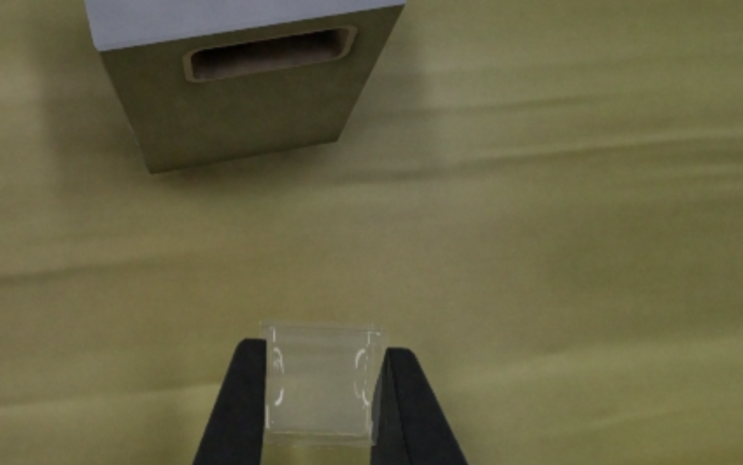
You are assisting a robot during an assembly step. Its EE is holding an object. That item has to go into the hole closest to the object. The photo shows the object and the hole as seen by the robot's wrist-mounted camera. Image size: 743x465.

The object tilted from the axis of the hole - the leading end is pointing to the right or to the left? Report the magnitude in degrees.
Right, 15°

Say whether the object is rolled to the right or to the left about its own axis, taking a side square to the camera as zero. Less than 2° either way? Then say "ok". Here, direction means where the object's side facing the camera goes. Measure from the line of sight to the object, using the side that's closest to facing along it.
Right

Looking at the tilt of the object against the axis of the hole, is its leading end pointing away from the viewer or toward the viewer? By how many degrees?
Toward, 8°

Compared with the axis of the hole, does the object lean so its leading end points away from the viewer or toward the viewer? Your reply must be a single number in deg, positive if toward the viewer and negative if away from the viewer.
8

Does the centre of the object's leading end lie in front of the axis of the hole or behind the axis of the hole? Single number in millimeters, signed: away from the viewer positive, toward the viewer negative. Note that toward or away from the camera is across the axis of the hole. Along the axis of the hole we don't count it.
0.8

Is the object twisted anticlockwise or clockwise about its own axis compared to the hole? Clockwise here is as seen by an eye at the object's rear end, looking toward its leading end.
Anticlockwise
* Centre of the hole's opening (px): [269, 55]
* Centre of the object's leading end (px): [324, 324]
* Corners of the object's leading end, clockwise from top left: [260, 318], [382, 323], [391, 331], [259, 325]
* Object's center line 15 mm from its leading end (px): [317, 435]
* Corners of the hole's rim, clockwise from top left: [189, 51], [351, 26], [340, 57], [193, 81]
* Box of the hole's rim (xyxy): [189, 26, 351, 81]
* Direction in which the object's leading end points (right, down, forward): [0.06, -0.99, -0.14]
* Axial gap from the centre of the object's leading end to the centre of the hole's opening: 35.8 mm
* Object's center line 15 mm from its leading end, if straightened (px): [347, 436]
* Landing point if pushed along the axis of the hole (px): [267, 57]
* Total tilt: 17°
